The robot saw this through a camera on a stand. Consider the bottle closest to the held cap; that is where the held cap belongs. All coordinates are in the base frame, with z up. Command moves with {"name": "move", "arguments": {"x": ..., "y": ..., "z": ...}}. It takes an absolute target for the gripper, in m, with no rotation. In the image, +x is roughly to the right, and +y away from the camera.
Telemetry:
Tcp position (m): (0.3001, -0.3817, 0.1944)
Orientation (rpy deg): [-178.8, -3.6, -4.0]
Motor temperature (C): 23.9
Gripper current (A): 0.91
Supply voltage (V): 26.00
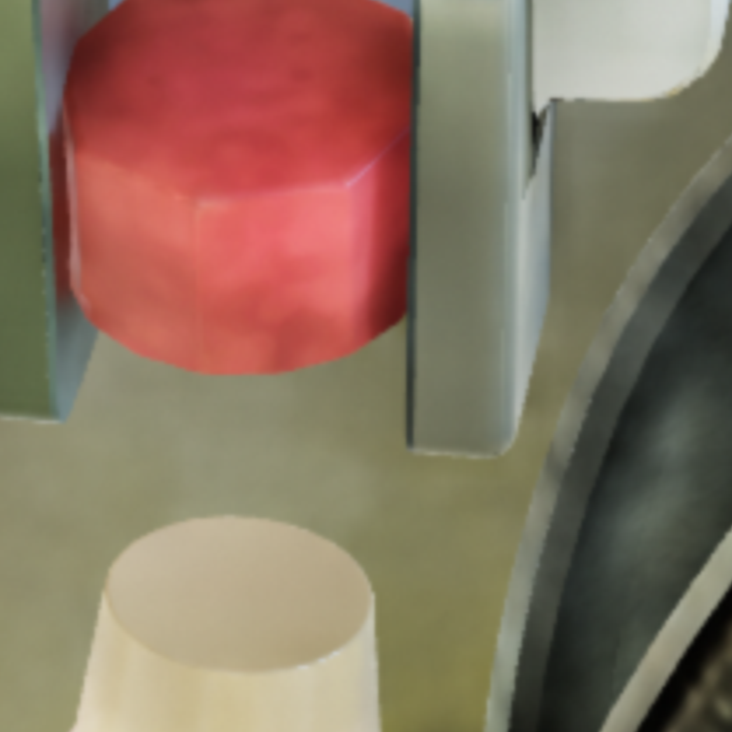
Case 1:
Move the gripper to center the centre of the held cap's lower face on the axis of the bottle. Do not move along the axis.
{"name": "move", "arguments": {"x": 0.3012, "y": -0.3841, "z": 0.1944}}
